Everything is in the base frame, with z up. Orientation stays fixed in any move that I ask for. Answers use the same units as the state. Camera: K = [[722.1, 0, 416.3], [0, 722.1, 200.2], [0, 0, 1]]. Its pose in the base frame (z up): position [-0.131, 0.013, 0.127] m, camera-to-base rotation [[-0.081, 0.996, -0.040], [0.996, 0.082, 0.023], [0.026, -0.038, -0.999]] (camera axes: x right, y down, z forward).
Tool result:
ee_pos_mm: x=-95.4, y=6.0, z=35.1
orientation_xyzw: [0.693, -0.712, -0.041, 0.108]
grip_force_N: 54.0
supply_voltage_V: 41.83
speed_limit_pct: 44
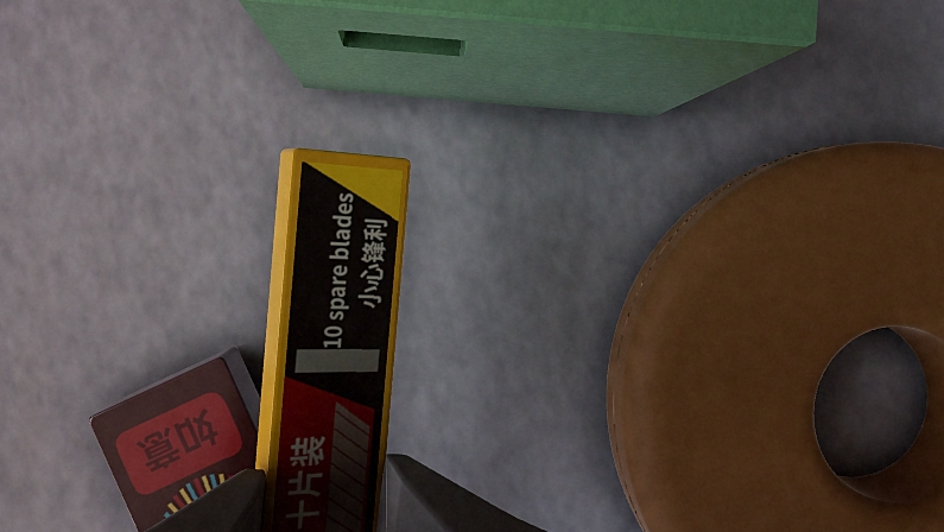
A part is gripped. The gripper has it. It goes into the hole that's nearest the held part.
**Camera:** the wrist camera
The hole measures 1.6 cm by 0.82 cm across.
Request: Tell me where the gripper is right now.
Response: x=-95.4, y=6.0, z=35.1
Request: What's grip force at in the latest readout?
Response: 54.0 N
